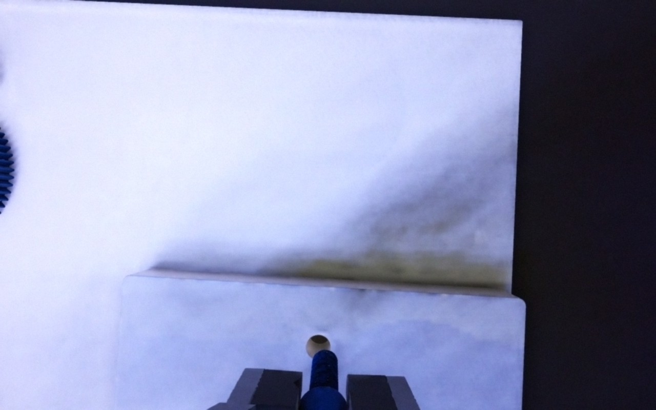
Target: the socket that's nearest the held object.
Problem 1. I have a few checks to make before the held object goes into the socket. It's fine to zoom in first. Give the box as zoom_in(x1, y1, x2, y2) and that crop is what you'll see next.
zoom_in(250, 250, 410, 410)
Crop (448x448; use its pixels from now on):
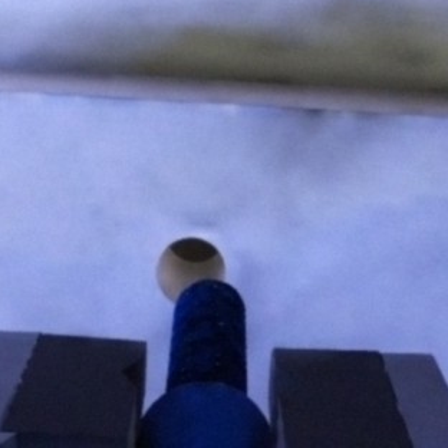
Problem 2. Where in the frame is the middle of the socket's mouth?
(191, 272)
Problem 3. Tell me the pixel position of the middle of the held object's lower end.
(209, 309)
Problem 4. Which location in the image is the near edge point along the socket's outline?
(194, 238)
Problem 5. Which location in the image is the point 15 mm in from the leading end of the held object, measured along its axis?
(206, 404)
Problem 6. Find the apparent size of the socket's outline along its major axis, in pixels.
68 px
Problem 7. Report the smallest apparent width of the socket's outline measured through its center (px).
67 px
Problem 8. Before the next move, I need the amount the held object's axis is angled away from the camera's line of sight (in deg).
32.8°
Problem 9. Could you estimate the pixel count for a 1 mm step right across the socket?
7.6
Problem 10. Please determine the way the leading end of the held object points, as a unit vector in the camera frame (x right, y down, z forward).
[0.01, -0.11, 0.99]
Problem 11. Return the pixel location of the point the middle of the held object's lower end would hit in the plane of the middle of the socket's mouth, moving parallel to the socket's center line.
(212, 253)
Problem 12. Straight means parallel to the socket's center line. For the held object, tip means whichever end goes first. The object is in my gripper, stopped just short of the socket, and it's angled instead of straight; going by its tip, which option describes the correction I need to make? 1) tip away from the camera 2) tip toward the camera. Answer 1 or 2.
1
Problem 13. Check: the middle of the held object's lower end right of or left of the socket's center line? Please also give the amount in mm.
right, 3 mm
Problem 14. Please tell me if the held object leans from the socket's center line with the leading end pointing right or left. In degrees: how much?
left, 0.7°
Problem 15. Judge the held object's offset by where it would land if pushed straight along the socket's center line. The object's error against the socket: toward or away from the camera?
Toward
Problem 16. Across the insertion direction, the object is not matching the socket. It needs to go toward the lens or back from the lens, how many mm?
Back from the lens, 3 mm.
